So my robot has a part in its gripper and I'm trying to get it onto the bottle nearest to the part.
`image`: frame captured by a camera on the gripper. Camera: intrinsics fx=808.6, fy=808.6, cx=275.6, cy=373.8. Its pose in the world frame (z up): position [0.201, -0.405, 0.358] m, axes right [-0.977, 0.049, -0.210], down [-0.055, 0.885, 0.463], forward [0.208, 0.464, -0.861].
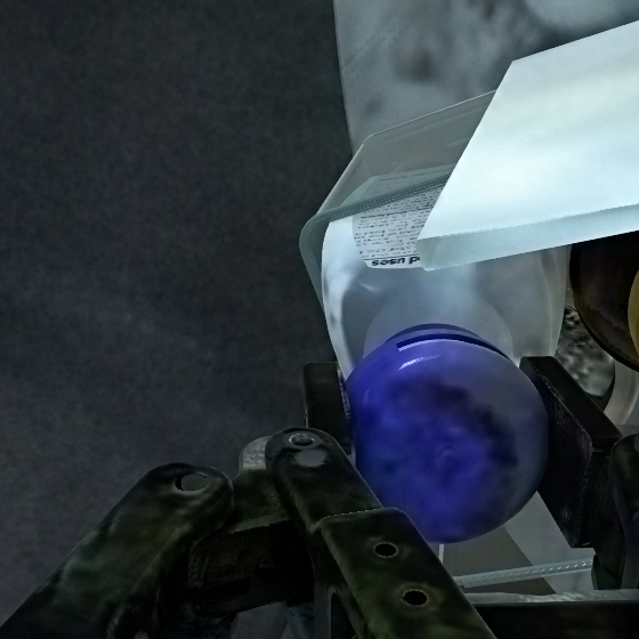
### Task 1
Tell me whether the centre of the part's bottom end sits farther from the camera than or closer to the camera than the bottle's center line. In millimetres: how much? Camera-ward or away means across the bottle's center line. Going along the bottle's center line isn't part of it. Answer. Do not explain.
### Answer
0.3 mm closer
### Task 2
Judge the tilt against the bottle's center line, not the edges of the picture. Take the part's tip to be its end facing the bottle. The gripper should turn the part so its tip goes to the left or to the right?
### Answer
So the tip goes to the right.
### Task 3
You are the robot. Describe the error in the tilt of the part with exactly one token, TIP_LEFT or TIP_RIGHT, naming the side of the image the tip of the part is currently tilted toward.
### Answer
TIP_LEFT
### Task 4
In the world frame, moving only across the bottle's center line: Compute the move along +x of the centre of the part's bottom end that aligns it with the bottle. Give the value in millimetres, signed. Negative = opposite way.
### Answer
0.1
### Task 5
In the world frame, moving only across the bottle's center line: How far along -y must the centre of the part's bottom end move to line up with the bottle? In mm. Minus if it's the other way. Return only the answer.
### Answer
-0.3
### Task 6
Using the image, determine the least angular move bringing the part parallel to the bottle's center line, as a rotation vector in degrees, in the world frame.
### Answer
[-11, 12, 0]
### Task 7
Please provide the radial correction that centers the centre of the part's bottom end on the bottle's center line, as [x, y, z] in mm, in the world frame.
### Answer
[0.1, 0.3, 0.0]
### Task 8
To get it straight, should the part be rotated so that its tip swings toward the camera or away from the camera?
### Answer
Toward the camera
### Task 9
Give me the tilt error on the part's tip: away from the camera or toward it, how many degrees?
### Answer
Away from the camera, 11°
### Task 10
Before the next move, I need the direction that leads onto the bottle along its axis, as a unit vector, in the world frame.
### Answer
[0.00, 0.00, -1.00]
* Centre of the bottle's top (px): [434, 387]
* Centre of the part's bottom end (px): [432, 425]
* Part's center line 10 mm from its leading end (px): [441, 443]
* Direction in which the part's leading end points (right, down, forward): [0.00, -0.29, 0.96]
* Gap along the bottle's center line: 16.6 mm
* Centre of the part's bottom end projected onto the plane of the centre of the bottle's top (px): [435, 385]
